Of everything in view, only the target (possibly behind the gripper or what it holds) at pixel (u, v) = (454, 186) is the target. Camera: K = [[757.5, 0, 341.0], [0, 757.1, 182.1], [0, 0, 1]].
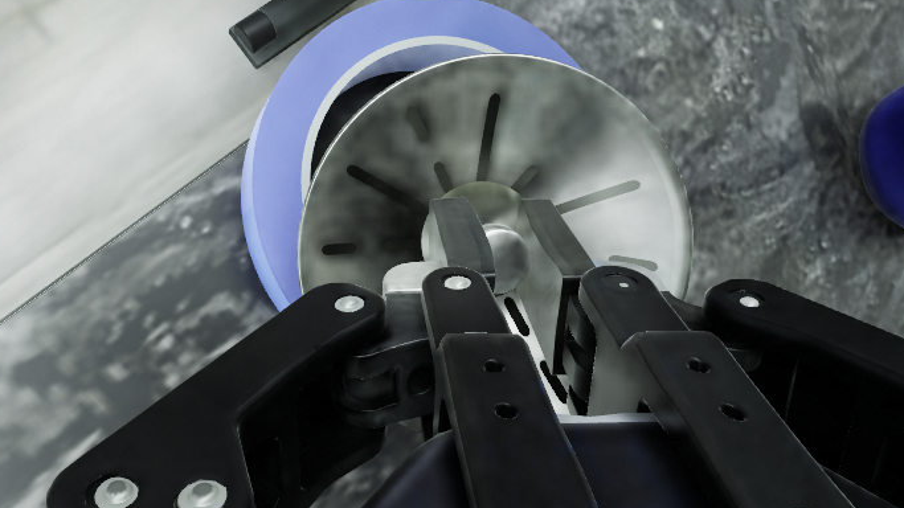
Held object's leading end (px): (480, 239)
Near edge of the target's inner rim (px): (314, 222)
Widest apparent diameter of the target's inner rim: 297 px
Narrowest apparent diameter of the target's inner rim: 271 px
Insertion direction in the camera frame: [-0.25, 0.15, 0.96]
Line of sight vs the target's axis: 24.4°
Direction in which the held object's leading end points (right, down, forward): [-0.03, -0.12, 0.99]
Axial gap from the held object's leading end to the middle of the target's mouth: 16.9 mm
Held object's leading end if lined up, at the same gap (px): (481, 176)
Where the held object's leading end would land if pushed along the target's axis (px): (451, 243)

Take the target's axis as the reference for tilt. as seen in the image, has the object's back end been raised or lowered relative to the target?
it's been lowered.

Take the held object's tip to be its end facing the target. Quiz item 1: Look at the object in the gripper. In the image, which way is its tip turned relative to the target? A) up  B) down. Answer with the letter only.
A

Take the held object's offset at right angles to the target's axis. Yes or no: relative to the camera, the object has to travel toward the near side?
No

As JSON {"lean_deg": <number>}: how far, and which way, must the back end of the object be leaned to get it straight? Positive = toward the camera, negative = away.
{"lean_deg": -16.4}

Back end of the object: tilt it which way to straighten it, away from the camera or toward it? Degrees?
Away from the camera, 16.4°
